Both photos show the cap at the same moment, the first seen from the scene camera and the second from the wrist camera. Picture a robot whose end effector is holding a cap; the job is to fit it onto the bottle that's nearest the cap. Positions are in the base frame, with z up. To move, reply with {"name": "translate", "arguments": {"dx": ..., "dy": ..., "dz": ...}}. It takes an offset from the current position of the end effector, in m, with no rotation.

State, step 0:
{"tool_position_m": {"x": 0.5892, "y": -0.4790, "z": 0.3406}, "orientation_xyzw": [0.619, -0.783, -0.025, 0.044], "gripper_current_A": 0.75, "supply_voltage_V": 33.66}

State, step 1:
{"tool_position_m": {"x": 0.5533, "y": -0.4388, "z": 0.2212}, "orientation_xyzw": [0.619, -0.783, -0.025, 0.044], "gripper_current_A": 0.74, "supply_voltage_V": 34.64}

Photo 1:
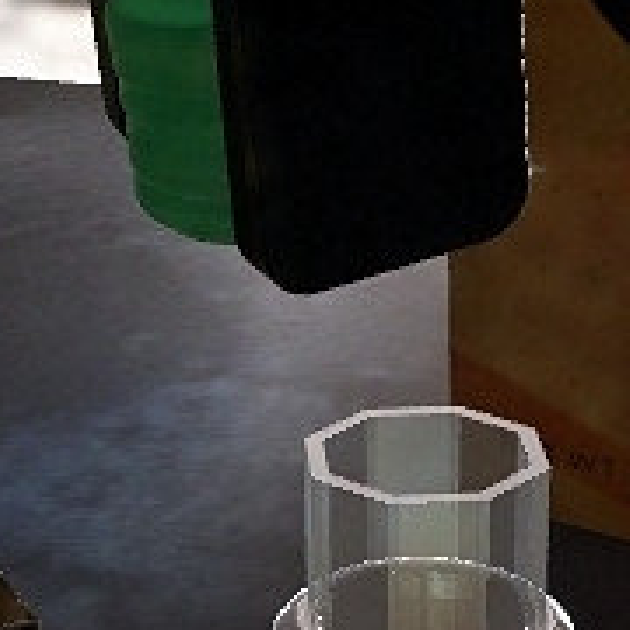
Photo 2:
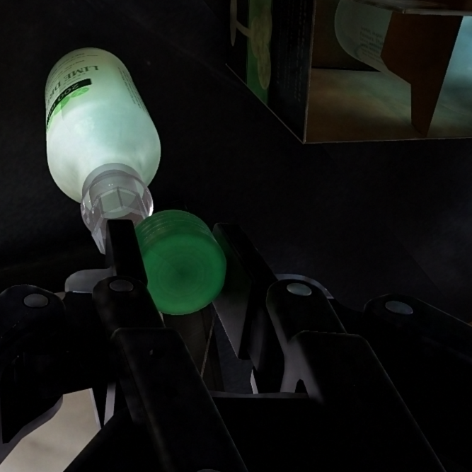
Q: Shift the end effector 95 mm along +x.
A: {"name": "translate", "arguments": {"dx": 0.0950, "dy": 0.0000, "dz": 0.0000}}

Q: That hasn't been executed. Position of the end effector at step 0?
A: {"x": 0.5892, "y": -0.4790, "z": 0.3406}

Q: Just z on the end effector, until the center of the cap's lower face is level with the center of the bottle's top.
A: {"name": "translate", "arguments": {"dx": 0.0000, "dy": 0.0000, "dz": -0.0204}}
